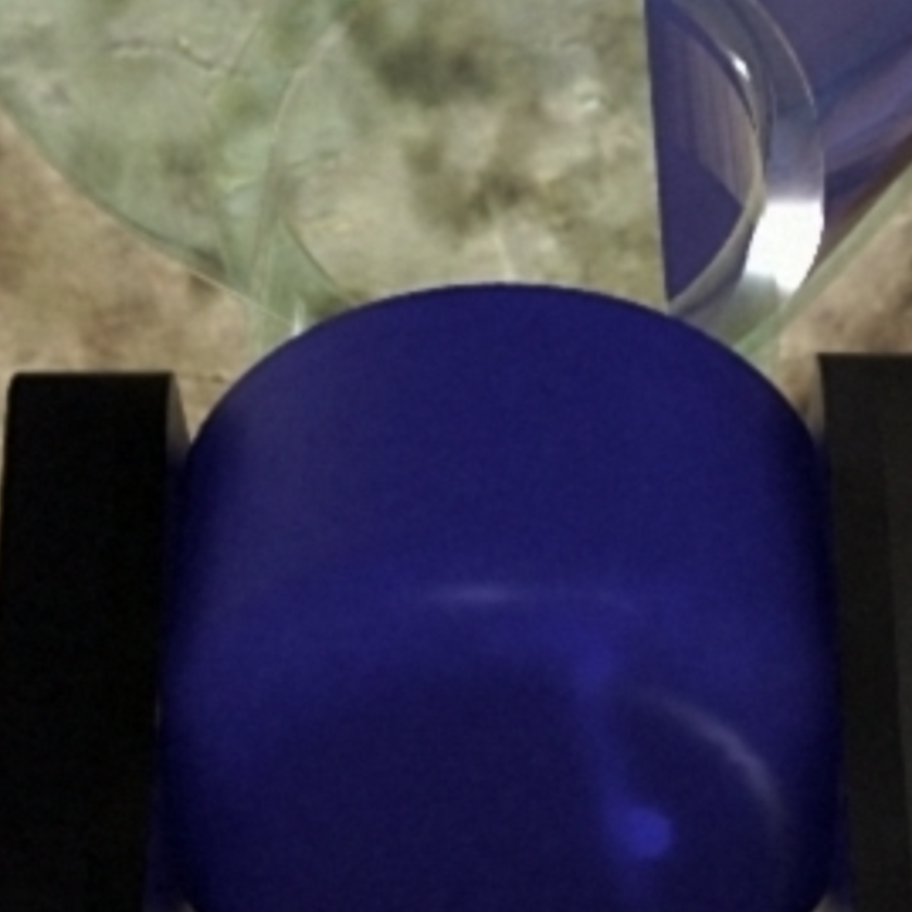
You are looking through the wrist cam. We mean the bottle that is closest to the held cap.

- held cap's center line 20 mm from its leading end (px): (498, 866)
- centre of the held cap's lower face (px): (502, 542)
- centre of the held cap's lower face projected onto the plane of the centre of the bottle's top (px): (503, 464)
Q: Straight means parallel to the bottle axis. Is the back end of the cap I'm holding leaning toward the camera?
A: No.
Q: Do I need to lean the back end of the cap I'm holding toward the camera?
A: Yes.
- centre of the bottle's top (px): (511, 339)
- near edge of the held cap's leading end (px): (506, 276)
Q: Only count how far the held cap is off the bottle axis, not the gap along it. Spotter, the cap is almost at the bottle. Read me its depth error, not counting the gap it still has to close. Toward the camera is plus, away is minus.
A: -7.3 mm
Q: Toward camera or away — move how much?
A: 7.3 mm toward the camera.
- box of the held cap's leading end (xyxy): [173, 278, 837, 766]
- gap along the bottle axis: 6.4 mm
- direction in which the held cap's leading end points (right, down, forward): [0.04, -0.68, 0.73]
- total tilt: 6°
